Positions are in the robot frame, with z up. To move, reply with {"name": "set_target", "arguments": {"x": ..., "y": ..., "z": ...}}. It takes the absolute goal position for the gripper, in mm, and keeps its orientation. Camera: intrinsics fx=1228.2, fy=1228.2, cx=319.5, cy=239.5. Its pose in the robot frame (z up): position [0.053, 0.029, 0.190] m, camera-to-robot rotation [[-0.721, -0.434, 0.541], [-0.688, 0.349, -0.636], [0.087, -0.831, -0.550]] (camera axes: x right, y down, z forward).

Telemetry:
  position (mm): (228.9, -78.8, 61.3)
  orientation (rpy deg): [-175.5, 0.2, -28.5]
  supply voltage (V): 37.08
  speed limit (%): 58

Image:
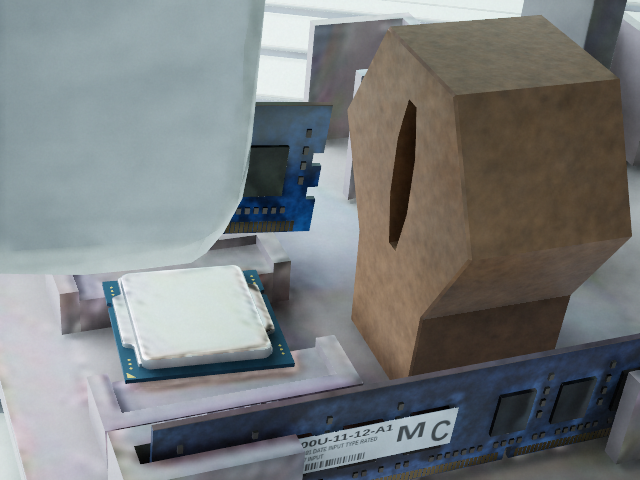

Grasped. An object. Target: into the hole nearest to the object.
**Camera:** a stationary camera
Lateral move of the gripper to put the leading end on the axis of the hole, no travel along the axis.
{"name": "set_target", "arguments": {"x": 228.9, "y": -78.8, "z": 56.5}}
